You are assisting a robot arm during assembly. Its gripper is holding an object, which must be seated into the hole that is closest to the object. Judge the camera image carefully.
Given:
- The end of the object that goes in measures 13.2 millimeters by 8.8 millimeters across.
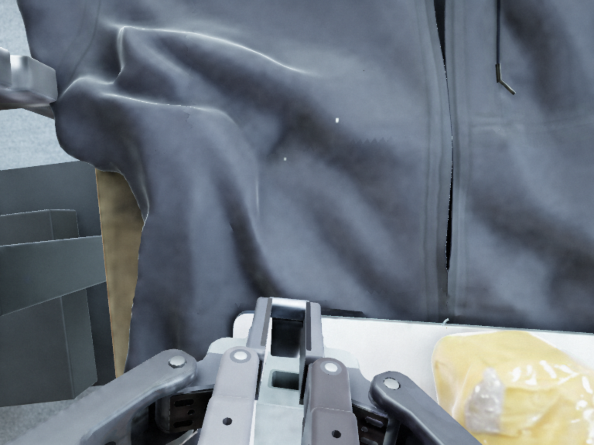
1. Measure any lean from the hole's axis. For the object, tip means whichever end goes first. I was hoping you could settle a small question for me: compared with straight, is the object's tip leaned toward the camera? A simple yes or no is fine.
Yes
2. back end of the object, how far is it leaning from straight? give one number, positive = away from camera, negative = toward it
+2°
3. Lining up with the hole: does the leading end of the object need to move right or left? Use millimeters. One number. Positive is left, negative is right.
-2
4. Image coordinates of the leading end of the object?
(285, 352)
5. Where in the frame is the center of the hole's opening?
(287, 380)
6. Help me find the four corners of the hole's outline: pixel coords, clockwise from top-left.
(273, 370), (304, 374), (302, 390), (269, 386)
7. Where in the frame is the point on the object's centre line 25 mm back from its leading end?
(289, 302)
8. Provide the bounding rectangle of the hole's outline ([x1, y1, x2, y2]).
[269, 370, 304, 390]
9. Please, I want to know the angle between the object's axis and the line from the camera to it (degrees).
52°
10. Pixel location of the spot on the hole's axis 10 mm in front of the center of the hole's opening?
(289, 362)
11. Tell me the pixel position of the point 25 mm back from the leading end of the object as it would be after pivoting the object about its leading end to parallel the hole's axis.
(289, 304)
